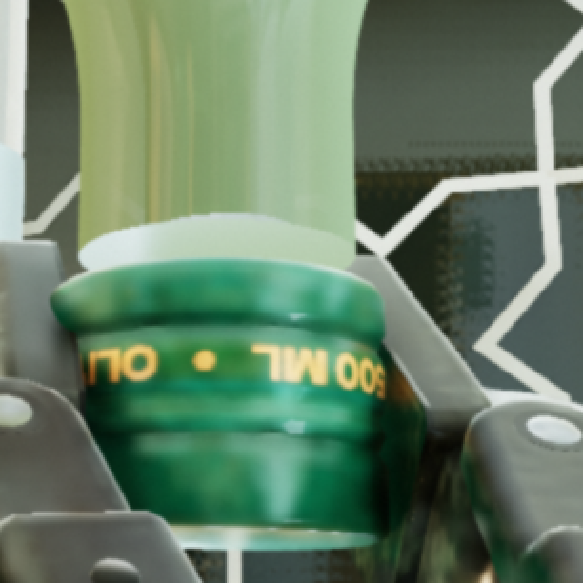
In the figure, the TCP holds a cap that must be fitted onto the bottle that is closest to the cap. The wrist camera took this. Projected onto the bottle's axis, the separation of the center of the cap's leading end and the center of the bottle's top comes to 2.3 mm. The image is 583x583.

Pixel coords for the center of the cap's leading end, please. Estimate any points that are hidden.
[213, 292]
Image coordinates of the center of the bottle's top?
[215, 258]
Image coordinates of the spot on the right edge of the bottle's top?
[357, 257]
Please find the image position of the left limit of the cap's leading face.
[48, 292]
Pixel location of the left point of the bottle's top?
[77, 259]
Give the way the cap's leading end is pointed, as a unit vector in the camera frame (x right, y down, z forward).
[0.04, -0.98, 0.21]
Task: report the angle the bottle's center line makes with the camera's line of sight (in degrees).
75
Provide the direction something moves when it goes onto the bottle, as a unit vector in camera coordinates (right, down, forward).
[0.04, -0.97, 0.24]
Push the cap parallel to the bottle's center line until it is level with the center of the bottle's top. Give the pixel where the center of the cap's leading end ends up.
[213, 268]
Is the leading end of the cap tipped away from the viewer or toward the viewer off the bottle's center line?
toward
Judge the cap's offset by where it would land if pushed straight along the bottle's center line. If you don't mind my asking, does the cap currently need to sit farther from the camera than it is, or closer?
closer
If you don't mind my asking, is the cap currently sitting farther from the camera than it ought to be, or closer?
farther
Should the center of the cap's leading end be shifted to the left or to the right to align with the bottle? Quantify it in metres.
0.0002 m right
